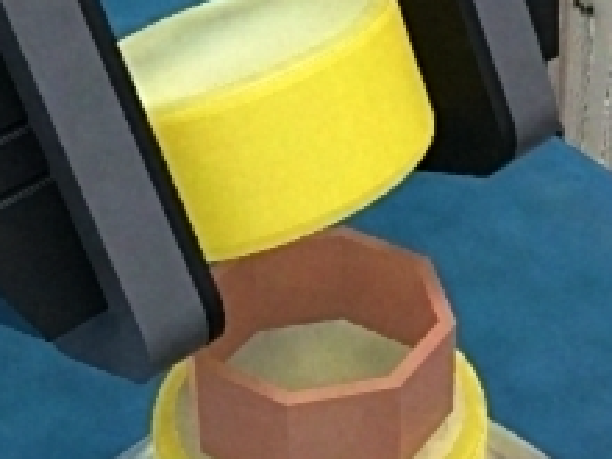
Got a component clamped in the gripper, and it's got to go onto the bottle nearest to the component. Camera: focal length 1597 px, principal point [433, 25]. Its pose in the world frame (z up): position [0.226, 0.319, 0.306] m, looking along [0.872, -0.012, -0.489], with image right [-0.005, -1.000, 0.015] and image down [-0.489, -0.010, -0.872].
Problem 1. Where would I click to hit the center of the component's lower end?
[273, 183]

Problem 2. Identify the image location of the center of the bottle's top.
[317, 308]

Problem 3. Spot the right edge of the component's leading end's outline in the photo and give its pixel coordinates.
[438, 130]

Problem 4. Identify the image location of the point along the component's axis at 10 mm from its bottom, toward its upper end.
[235, 77]

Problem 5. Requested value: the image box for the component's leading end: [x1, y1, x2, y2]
[108, 107, 438, 272]

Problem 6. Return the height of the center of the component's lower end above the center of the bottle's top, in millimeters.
10.8 mm

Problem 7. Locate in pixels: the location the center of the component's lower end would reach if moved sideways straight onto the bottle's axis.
[314, 206]

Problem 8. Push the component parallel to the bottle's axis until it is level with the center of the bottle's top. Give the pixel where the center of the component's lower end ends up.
[278, 284]

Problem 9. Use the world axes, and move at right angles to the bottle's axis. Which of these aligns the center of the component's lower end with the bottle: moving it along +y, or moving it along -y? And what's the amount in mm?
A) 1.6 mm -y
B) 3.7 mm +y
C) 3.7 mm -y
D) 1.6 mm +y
C

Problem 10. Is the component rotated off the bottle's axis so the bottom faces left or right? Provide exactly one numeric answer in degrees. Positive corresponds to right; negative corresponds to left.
16.4

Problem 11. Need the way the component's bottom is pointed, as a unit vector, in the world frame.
[-0.20, -0.30, -0.93]

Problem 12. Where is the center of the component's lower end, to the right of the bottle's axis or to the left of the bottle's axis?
Left

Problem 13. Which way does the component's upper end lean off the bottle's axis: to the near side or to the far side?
Far side

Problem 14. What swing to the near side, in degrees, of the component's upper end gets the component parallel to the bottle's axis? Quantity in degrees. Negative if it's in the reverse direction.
13.5

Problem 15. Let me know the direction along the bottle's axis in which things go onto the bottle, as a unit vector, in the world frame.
[0.00, 0.00, -1.00]

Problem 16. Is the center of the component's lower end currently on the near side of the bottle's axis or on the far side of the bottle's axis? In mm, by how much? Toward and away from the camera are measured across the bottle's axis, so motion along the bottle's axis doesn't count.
Far side, 3.6 mm

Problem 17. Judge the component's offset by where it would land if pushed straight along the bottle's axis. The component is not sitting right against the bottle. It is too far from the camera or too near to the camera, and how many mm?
Too far from the camera, by 3.6 mm.
